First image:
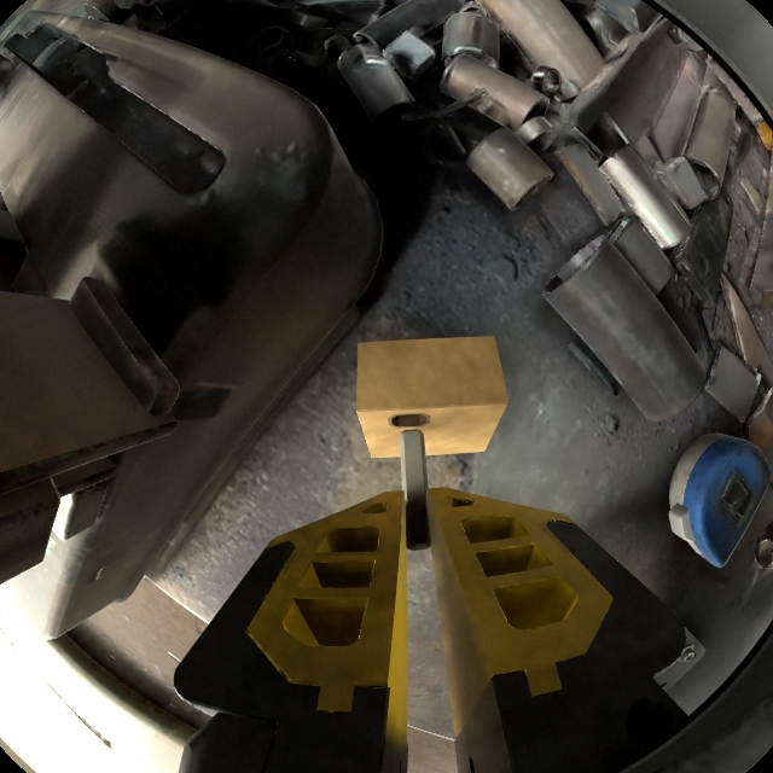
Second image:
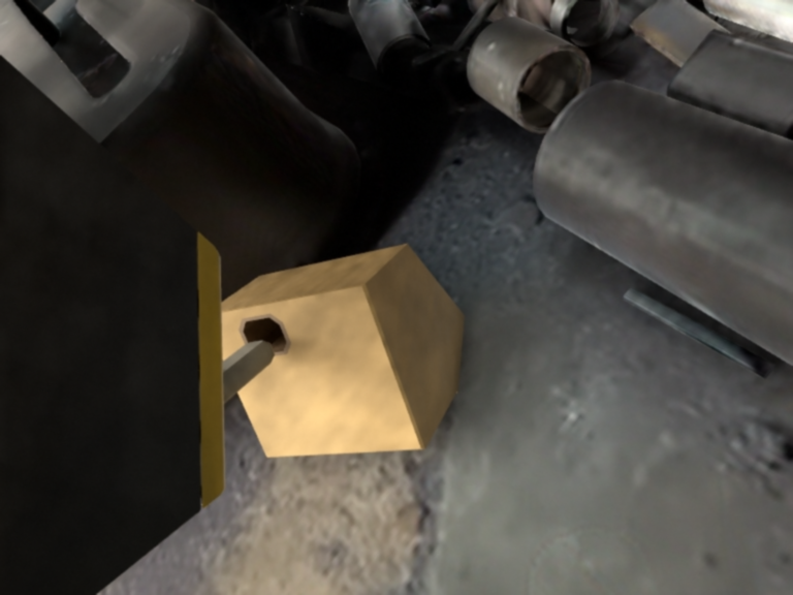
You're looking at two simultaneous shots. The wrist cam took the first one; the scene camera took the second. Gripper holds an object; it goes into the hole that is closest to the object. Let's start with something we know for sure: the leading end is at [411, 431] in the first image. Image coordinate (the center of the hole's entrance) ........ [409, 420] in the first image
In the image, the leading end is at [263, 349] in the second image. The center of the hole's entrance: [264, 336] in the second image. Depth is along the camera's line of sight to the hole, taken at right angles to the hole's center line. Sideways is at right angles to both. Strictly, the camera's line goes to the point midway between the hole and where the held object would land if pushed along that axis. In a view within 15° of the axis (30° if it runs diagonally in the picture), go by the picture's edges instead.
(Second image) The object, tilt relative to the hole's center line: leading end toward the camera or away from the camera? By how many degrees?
1 degree away
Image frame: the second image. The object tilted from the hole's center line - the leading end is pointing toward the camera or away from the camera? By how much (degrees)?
1 degree away
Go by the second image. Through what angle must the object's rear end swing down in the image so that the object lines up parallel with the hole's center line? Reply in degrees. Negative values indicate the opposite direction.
1
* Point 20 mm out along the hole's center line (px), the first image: [412, 486]
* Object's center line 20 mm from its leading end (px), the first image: [415, 496]
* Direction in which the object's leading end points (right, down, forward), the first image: [-0.03, -0.84, 0.54]
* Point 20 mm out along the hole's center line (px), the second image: [209, 383]
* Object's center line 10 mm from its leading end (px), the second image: [236, 371]
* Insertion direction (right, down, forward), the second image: [0.37, -0.40, 0.84]
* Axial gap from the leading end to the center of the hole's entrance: 2.6 mm
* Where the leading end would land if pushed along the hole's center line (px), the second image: [269, 344]
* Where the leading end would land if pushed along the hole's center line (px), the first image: [410, 423]
